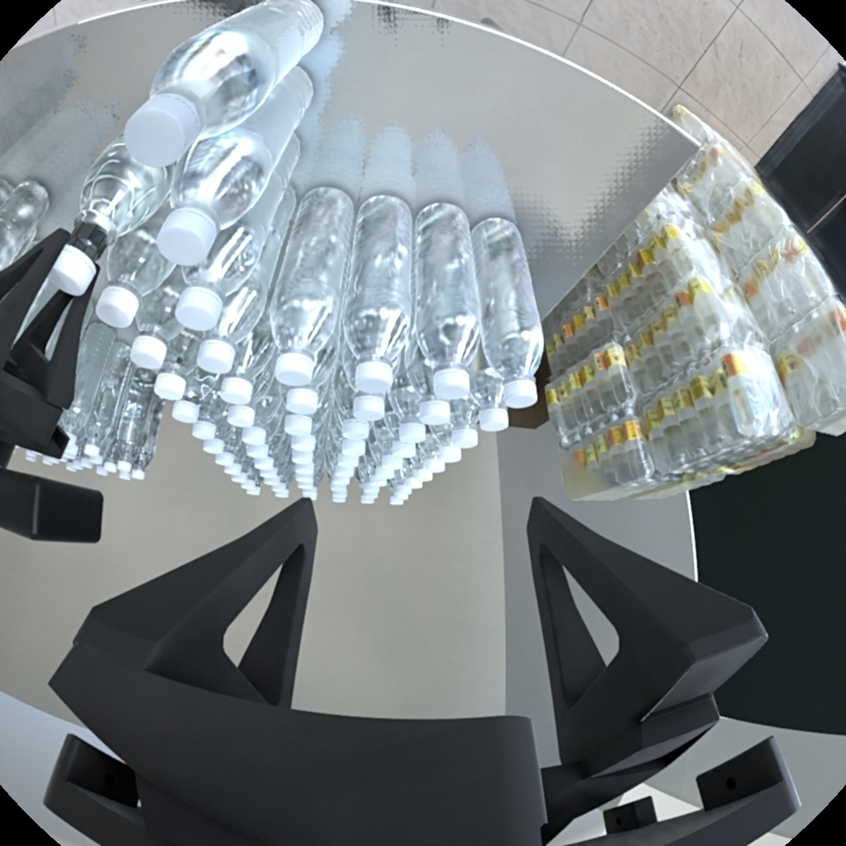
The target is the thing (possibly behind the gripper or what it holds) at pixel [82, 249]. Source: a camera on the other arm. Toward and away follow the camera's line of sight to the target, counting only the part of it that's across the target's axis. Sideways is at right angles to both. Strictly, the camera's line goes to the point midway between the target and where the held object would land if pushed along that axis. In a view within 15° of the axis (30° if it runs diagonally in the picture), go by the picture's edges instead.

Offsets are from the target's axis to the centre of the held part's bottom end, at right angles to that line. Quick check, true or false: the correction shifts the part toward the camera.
True
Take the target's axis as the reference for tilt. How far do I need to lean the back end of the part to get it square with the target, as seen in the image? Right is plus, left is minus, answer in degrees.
3°
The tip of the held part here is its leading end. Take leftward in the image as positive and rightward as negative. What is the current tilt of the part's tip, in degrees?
-3°
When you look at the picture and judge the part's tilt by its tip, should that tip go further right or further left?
The tip should go further left.
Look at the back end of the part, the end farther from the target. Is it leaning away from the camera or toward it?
Away
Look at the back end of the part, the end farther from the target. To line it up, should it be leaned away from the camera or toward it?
Toward it
